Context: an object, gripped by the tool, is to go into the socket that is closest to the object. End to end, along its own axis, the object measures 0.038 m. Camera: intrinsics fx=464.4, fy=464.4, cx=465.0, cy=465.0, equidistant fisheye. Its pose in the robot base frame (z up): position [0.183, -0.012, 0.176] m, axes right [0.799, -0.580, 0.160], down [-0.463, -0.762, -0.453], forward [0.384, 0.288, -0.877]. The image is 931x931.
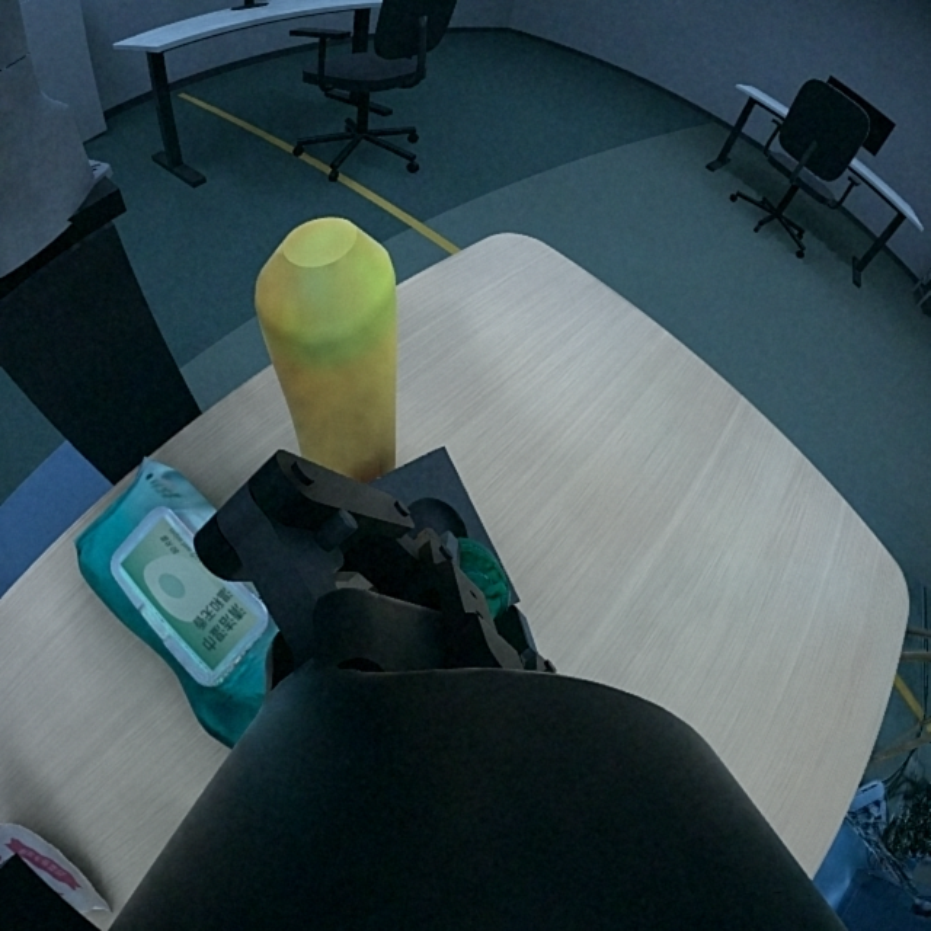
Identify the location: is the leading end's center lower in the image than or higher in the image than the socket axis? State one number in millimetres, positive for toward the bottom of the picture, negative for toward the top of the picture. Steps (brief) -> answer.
Leading end at (466, 577), socket at (433, 536)
Gap along the axis ≈ 33.5 mm
Pushed straight in, it lands at (456, 560)
Its miss has a component of 25.4 px toward the bottom of the picture
Scale that way ≈ 2.01 px/mm
Offset = 25.4 / 2.01 = 12.6 mm
Answer: 12.6

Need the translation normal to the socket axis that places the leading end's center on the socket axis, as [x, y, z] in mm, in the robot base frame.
[-3.8, 15.6, 5.4]

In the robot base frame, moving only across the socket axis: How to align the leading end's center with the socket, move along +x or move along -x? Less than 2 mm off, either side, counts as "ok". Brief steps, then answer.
Move right ≈ -11.4 mm, along [0.85, -0.53, 0.03]
Move toward the bottom of the picture ≈ -12.6 mm, along [-0.46, -0.76, -0.46]
x: -11.4 × 0.85 + -12.6 × -0.46 = -3.9 mm
Answer: -x

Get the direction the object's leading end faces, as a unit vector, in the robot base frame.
[0.32, 0.31, -0.90]

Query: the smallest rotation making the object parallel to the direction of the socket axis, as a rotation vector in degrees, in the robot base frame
[3, 2, 2]

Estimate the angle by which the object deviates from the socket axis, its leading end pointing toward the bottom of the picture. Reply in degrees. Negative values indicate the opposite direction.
2

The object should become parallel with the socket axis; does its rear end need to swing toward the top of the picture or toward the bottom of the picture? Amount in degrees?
2° down

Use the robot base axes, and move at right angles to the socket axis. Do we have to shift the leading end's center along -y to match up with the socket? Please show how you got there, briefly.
Move right ≈ -11.4 mm, along [0.85, -0.53, 0.03]
Move toward the bottom of the picture ≈ -12.6 mm, along [-0.46, -0.76, -0.46]
y: -11.4 × -0.53 + -12.6 × -0.76 = 15.6 mm
Answer: No

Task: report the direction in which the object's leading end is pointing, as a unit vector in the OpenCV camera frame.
[-0.07, 0.02, 1.00]

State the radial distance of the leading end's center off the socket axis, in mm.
17.0
